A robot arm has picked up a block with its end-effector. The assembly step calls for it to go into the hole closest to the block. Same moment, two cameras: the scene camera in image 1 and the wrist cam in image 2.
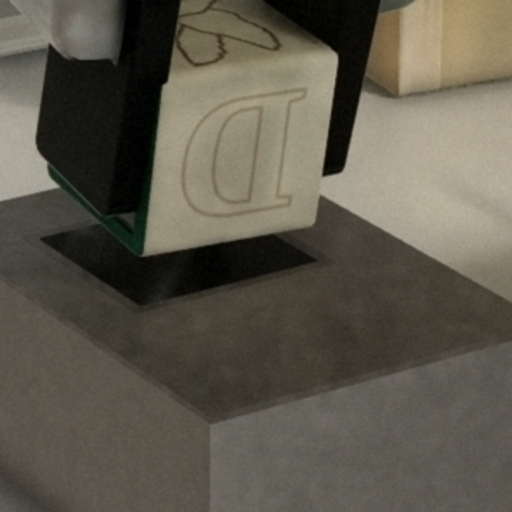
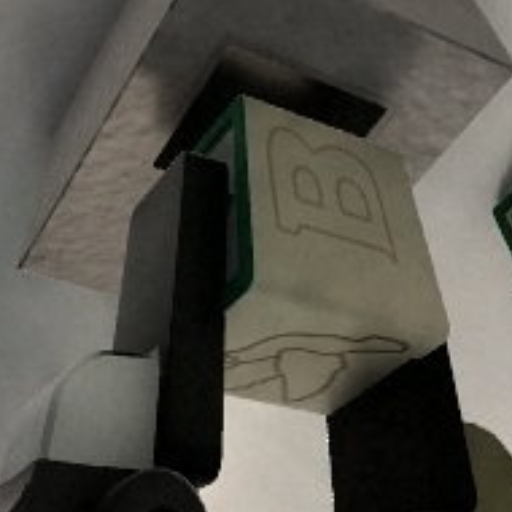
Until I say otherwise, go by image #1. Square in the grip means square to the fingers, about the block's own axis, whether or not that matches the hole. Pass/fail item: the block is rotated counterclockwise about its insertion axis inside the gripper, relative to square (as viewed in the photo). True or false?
False
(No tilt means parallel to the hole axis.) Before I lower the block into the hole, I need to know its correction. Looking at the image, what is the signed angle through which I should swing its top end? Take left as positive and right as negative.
6°
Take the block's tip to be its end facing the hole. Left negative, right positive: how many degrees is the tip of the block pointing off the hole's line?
-6°
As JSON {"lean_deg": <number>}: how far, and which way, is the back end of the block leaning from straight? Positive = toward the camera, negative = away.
{"lean_deg": 4}
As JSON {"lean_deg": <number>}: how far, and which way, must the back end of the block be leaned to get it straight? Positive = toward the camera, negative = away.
{"lean_deg": -4}
